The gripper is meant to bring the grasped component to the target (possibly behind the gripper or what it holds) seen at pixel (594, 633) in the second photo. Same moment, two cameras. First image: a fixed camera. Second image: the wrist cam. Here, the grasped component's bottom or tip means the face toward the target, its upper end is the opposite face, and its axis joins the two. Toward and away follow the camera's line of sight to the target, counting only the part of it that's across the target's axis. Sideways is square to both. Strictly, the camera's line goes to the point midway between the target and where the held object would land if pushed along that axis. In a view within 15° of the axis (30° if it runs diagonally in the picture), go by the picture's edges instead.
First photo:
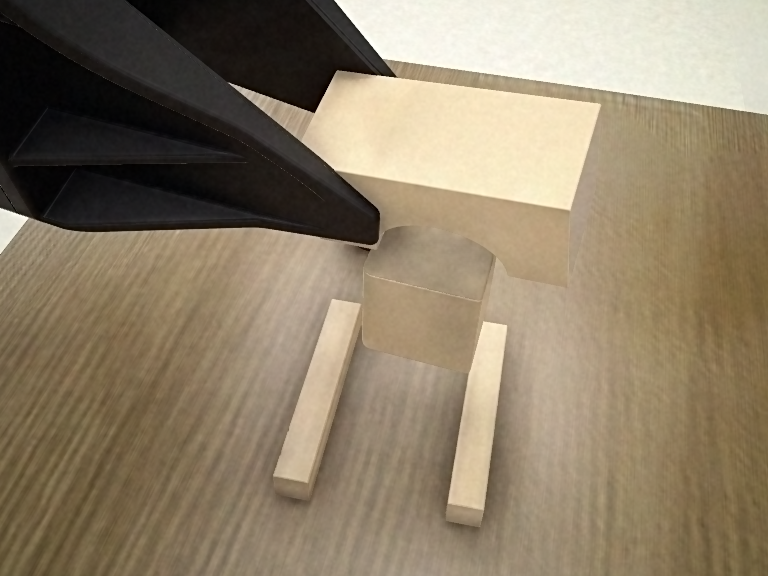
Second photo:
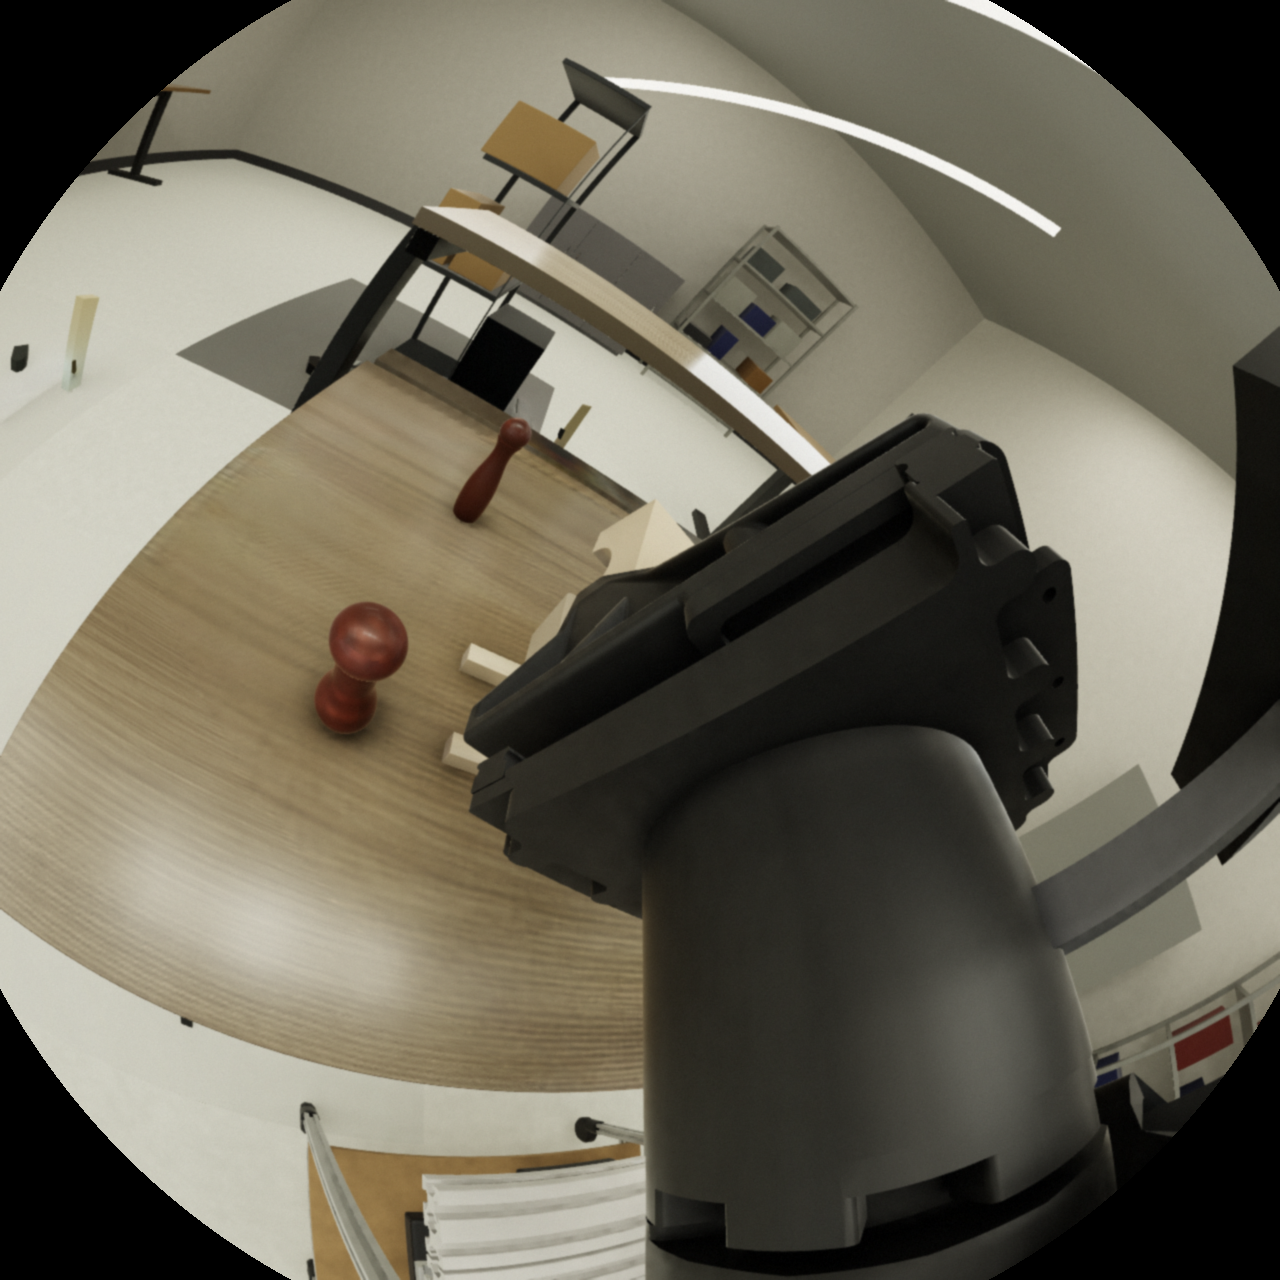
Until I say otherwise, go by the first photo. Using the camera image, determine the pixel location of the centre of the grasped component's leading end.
(455, 214)
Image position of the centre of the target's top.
(433, 248)
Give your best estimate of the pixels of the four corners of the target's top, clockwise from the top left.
(391, 200), (504, 224), (481, 301), (358, 272)
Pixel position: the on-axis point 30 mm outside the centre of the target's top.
(442, 153)
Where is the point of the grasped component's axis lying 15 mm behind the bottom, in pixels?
(449, 175)
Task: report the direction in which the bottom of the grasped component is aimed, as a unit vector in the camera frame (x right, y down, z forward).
[0.17, 0.53, 0.83]
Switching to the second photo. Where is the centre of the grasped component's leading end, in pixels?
(606, 606)
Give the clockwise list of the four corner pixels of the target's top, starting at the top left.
(568, 589), (626, 624), (621, 679), (556, 643)
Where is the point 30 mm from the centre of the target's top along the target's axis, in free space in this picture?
(643, 583)
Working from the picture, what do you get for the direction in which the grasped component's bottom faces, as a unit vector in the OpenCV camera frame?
[-0.77, 0.35, 0.54]
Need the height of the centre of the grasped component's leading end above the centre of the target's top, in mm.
10.6
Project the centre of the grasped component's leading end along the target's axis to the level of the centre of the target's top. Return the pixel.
(590, 623)
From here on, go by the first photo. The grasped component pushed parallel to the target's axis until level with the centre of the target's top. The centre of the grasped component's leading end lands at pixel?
(452, 245)
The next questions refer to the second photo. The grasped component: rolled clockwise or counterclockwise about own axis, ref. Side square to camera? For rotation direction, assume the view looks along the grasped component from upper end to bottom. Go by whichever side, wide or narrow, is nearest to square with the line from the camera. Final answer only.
counterclockwise
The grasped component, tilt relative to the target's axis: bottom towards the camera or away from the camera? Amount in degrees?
2° away
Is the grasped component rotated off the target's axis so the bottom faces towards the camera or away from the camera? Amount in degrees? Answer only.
2° away
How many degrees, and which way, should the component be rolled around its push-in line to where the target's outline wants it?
4° counterclockwise.
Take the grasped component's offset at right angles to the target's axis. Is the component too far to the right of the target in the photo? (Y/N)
N
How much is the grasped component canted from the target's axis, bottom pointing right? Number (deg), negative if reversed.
-15
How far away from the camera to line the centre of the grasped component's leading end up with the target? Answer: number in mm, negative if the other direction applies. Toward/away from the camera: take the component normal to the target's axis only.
-3.0
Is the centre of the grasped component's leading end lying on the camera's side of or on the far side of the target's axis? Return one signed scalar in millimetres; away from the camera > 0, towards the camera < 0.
3.0
